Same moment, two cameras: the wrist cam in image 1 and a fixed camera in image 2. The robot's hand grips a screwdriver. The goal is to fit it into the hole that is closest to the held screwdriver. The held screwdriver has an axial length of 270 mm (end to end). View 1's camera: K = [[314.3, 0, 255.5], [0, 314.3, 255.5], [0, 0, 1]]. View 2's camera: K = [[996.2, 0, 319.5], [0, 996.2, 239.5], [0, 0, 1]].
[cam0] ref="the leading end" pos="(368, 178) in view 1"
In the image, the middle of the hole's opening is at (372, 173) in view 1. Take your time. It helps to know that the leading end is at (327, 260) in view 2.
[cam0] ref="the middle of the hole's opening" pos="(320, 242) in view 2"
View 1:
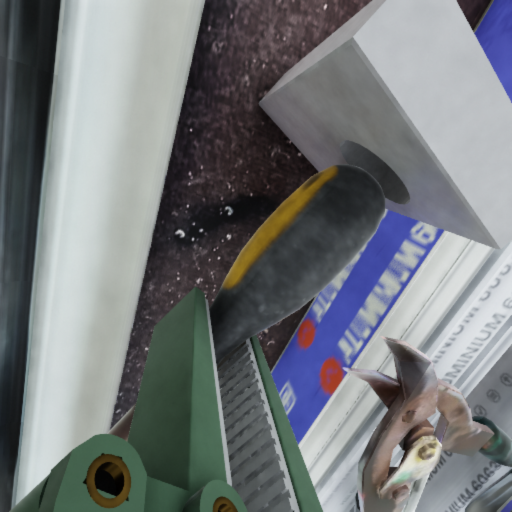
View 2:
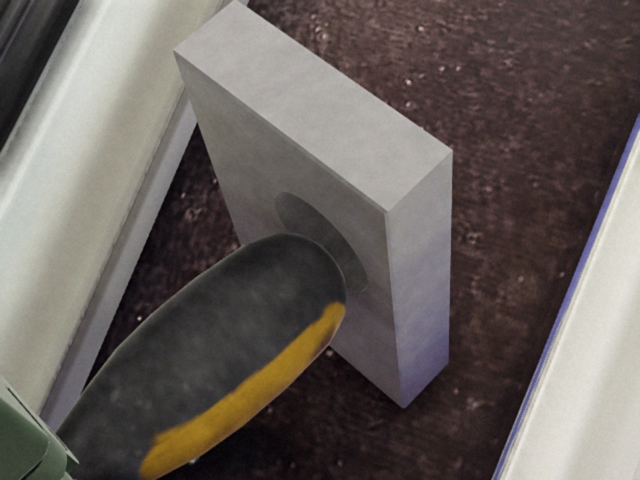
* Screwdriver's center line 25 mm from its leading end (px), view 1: (319, 228)
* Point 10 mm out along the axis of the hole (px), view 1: (351, 194)
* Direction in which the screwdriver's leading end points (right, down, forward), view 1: [0.69, -0.72, -0.05]
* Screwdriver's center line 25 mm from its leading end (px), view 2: (248, 327)
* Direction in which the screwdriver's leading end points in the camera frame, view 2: [0.72, -0.60, 0.36]
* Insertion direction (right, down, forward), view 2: [0.70, -0.66, 0.29]
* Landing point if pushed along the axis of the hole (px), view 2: (329, 258)
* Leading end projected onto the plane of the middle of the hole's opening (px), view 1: (369, 176)
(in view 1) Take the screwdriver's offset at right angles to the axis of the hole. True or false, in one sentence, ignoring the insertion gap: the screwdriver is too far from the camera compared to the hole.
True, it is too far from the camera.
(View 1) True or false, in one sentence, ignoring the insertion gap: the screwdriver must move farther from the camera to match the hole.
False, it must not move farther from the camera.
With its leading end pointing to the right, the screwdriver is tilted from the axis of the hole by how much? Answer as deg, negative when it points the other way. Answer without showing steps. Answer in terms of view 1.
-1
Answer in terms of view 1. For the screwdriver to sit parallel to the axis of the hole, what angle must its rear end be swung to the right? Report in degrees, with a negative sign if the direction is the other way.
-1
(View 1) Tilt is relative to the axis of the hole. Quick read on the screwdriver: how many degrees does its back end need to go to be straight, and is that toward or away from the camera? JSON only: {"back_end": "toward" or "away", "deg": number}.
{"back_end": "away", "deg": 5}
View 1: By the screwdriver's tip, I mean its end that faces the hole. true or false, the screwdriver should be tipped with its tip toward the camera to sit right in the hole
true
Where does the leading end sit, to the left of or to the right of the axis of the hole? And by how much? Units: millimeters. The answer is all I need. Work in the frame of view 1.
0.0 mm
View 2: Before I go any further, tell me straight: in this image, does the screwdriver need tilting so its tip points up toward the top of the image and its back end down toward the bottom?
Yes
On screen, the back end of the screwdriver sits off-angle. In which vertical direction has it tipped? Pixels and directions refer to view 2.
Up
